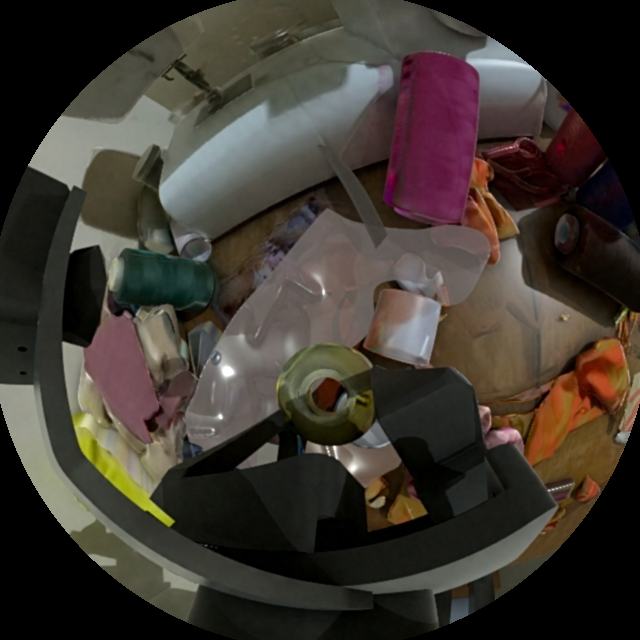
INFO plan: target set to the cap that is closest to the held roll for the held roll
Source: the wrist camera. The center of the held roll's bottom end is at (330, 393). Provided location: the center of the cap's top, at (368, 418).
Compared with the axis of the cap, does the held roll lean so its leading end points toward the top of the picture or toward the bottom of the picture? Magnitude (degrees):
Down, 4°
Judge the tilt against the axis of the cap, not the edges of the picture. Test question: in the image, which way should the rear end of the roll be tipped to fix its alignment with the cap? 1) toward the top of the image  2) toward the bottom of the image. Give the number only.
2
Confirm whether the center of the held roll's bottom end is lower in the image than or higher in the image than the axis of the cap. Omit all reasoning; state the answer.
Higher
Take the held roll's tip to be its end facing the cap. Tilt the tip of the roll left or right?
Right
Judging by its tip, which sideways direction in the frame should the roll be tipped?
Right
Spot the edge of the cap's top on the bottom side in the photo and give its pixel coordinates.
(365, 449)
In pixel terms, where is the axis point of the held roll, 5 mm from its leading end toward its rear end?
(328, 395)
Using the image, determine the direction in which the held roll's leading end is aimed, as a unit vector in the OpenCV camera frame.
[0.27, 0.10, 0.96]
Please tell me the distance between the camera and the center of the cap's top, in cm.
14.2 cm
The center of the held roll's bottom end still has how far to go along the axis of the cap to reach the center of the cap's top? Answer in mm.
10.9 mm
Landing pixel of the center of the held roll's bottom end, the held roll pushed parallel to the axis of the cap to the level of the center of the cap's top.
(336, 388)
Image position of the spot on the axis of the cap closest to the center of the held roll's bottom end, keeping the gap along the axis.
(364, 425)
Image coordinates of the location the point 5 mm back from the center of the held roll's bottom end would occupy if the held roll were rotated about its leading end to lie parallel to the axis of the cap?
(327, 396)
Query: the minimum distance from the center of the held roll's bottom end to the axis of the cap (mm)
26.8 mm
